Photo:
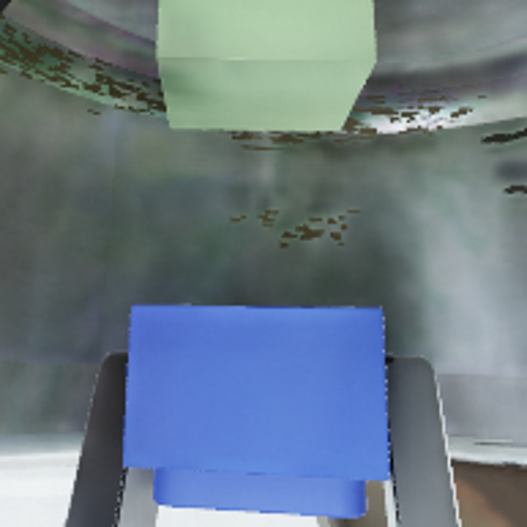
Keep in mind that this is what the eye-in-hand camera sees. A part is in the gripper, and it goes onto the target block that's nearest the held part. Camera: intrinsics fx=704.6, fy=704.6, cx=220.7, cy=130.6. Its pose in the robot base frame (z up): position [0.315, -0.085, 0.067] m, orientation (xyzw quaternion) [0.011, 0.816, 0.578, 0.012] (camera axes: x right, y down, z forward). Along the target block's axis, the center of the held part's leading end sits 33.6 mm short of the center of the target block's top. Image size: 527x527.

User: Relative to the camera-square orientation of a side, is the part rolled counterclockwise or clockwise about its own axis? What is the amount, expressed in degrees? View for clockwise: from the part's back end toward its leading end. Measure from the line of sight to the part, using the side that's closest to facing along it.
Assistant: 7° counterclockwise

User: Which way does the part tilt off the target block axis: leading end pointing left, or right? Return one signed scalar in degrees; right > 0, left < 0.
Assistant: 1

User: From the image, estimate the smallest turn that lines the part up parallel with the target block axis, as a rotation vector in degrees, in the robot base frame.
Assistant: [3, -1, 0]

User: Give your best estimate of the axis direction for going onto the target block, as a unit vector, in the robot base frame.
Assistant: [0.00, 0.00, -1.00]

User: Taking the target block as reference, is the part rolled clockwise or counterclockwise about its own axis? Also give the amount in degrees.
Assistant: 11° counterclockwise

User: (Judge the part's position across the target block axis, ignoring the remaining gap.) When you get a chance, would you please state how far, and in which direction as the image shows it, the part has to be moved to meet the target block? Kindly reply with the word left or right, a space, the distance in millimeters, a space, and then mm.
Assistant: left 1 mm

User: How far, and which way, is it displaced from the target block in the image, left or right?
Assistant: 1 mm right

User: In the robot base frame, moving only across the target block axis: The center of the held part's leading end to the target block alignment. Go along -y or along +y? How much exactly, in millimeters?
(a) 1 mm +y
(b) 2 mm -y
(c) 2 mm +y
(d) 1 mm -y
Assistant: c

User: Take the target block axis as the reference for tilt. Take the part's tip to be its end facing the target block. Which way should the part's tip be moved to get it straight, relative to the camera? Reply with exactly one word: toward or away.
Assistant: away

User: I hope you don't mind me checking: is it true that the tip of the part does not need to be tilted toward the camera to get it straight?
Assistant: Yes

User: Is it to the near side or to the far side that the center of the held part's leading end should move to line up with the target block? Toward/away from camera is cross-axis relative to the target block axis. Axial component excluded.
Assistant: far side

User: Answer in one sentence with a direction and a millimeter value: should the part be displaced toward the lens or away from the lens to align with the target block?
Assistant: It should be displaced 2 mm away from the lens.

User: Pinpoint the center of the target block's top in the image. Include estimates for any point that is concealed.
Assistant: (260,100)

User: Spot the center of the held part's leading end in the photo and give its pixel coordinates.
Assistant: (267,310)

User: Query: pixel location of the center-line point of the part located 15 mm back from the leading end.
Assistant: (267,421)

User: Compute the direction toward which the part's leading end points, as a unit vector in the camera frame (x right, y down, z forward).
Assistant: [0.02, -0.96, 0.28]

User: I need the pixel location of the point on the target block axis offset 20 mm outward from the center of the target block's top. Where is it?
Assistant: (261,220)

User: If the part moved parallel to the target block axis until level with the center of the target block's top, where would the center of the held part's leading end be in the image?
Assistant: (264,95)
